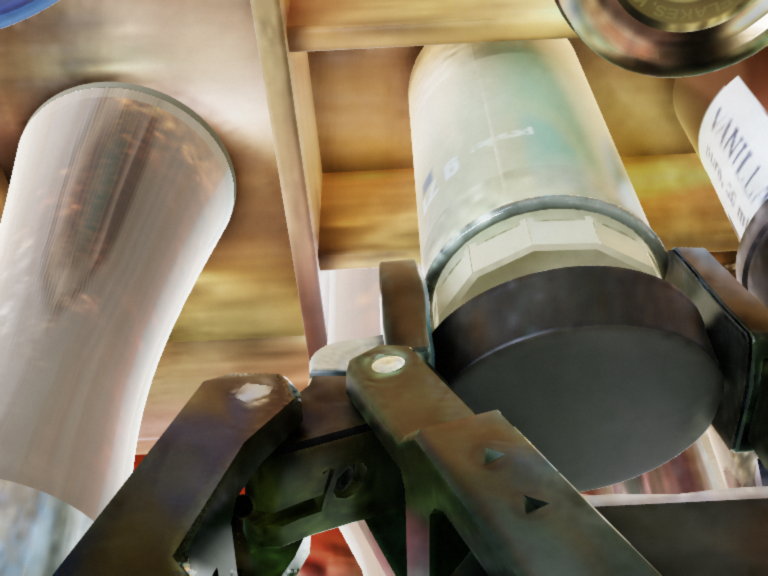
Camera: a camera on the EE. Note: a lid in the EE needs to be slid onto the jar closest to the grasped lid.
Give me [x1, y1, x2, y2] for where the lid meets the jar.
[318, 126, 768, 576]
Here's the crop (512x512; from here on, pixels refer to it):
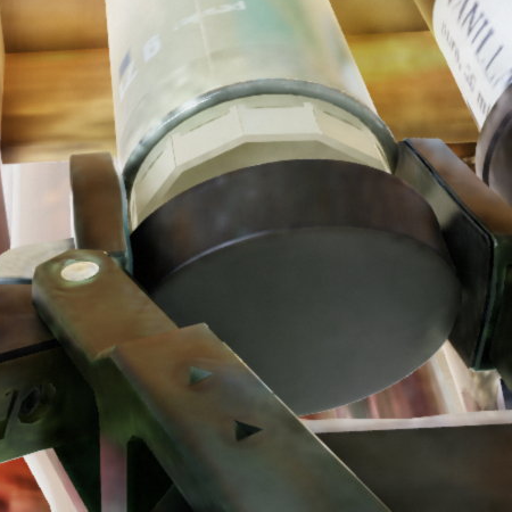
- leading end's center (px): (273, 271)
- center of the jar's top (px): (268, 239)
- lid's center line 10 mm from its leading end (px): (286, 325)
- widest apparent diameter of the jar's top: 272 px
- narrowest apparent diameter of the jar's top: 194 px
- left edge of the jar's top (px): (136, 268)
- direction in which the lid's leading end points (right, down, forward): [-0.06, -0.74, 0.67]
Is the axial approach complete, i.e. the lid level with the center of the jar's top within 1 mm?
no
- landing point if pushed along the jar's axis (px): (263, 228)
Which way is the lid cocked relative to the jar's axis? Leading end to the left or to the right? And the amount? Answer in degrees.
0°
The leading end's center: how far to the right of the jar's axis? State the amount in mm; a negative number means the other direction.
-0.3
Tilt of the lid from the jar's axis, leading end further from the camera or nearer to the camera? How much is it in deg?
nearer, 8°
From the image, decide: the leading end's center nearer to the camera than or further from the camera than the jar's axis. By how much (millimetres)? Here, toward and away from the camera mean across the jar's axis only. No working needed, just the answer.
nearer, 2.6 mm
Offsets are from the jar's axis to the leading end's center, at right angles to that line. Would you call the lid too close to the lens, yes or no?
Yes
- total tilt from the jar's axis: 8°
